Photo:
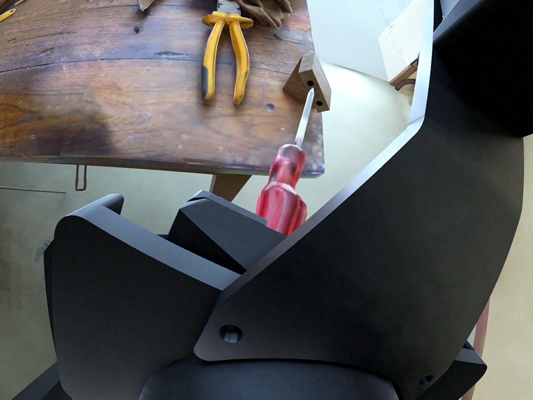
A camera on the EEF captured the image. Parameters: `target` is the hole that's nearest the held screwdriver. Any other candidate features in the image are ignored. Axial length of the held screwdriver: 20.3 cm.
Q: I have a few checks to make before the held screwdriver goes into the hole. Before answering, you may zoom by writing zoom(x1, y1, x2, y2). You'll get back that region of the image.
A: zoom(260, 40, 360, 140)
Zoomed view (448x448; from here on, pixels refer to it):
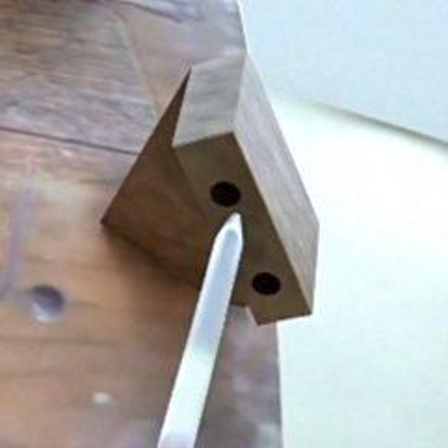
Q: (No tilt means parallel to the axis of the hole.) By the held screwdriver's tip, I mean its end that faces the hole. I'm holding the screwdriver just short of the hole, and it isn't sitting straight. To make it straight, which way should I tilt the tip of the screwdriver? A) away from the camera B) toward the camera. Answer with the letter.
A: B
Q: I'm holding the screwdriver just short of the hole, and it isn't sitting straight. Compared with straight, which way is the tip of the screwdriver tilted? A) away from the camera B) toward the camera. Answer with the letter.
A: A
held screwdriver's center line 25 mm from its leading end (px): (218, 274)
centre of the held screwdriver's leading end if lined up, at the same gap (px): (223, 206)
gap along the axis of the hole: 4.7 mm
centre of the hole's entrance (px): (225, 194)
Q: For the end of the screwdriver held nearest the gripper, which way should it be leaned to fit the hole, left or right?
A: right
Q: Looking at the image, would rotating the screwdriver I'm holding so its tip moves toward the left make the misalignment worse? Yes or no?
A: No
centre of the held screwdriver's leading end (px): (235, 217)
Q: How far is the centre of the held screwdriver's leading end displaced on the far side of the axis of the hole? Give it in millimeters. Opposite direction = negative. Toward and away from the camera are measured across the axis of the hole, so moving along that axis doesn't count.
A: 2.4
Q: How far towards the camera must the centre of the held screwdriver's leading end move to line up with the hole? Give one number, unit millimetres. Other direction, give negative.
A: 2.4
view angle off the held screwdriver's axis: 28°
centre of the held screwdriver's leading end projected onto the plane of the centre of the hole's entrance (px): (237, 205)
